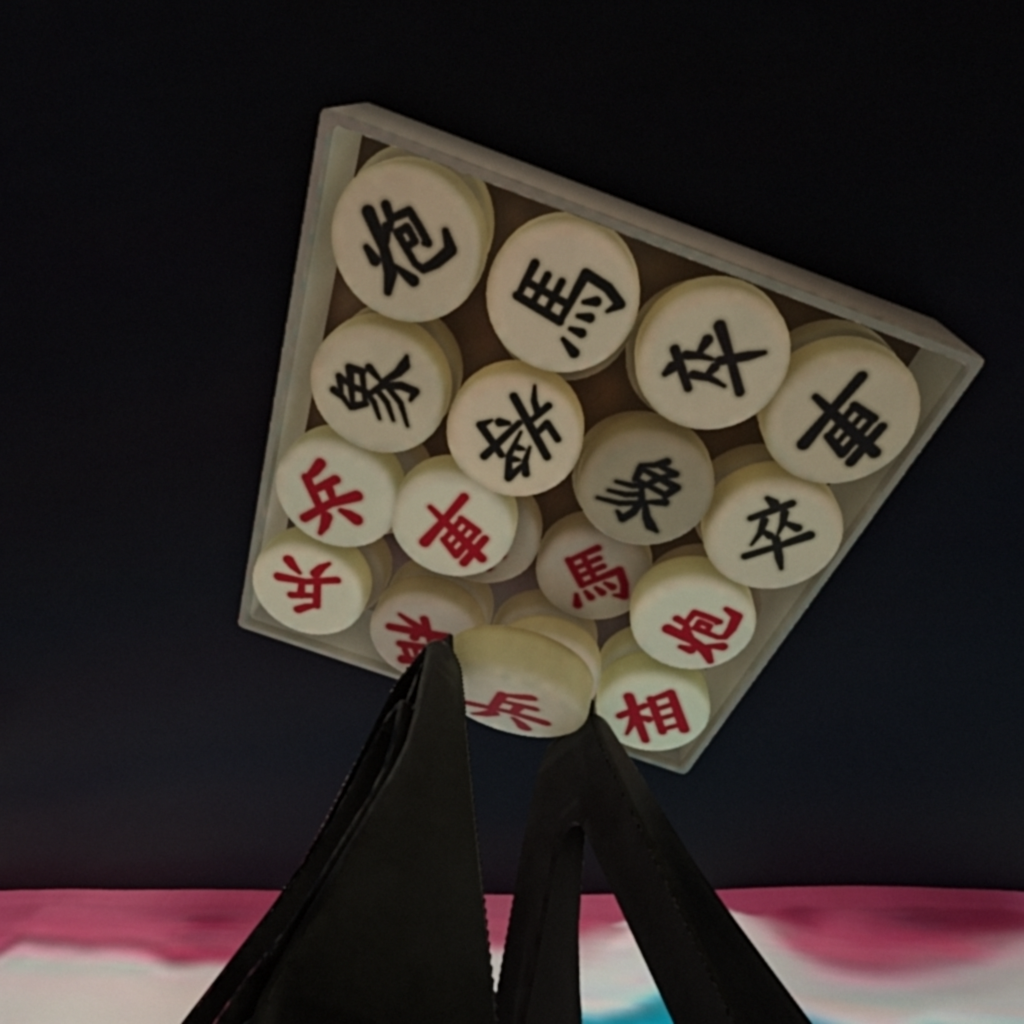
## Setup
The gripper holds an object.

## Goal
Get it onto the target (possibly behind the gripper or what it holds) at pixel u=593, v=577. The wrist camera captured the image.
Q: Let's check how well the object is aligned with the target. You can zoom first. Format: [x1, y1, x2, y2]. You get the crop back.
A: [310, 370, 750, 810]
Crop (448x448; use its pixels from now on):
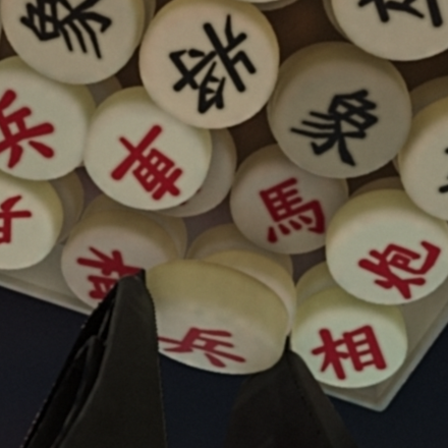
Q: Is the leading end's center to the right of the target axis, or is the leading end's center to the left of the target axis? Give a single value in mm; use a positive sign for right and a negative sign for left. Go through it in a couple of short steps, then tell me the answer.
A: Leading end at (215, 294), target at (288, 211)
Gap along the axis ≈ 38.1 mm
Pushed straight on, it lands at (235, 174)
Its miss has a component of 56.2 px left
Scale that way ≈ 4.56 px/mm
Offset = 56.2 / 4.56 = 12.3 mm
Answer: -12.3
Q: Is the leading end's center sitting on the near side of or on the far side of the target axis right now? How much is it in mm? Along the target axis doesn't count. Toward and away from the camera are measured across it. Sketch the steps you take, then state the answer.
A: Leading end at (215, 294), target at (288, 211)
Gap along the axis ≈ 38.1 mm
Pushed straight on, it lands at (235, 174)
Its miss has a component of 30.4 px to the near side
Scale that way ≈ 3.72 px/mm
Offset = 30.4 / 3.72 = 8.2 mm
Answer: Near side, 8.2 mm
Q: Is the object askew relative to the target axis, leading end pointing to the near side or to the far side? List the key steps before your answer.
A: If it were straight, the object would be seen about 43° from end-on
It's seen about 65° from end-on
Its rear end leans 65 - 43 = 22° to the far side, so its leading end points to the near side
Answer: Near side
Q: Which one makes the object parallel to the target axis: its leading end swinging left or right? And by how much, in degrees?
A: Left, 7°
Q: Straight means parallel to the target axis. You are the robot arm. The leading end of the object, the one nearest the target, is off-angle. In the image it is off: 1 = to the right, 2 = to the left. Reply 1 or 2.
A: 1
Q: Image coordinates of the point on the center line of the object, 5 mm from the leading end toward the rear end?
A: (208, 321)
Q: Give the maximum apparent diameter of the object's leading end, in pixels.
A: 151 px
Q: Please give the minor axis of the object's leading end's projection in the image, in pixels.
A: 65 px
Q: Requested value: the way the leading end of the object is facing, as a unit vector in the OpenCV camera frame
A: [0.25, -0.77, 0.59]
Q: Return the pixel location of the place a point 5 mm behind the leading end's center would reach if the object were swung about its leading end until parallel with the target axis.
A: (212, 315)
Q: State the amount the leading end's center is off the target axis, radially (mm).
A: 14.8 mm
